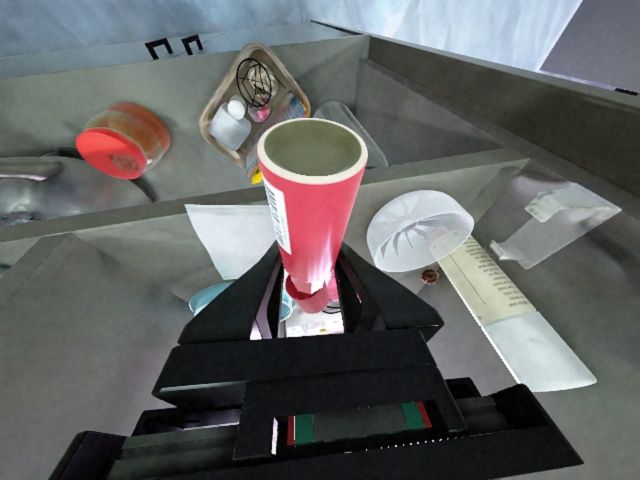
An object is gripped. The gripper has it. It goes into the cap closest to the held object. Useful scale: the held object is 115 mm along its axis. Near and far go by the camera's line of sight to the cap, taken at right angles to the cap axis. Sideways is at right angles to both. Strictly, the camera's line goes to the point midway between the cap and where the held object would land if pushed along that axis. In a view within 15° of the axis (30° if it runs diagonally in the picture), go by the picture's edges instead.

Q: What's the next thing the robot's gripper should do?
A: Swing the object's tail end 10 degrees left and 14 degrees away from the camera, pivoting on its leading end. Shift the object 4.8 mm left and 2.8 mm away from the camera. Then slide it straight in.
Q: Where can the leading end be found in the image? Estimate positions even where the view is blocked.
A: (308, 277)
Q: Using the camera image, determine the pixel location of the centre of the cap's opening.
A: (303, 280)
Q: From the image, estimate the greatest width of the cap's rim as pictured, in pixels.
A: 38 px
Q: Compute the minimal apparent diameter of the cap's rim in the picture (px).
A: 32 px
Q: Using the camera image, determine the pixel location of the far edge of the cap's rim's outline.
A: (296, 267)
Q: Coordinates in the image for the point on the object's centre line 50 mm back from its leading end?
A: (309, 246)
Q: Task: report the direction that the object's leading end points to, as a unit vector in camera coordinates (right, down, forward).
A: [-0.06, 0.54, 0.84]
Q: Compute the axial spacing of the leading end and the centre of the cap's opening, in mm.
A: 5.4 mm
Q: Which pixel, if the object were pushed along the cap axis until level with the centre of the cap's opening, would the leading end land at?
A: (310, 280)
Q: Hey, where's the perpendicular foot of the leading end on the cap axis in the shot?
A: (302, 277)
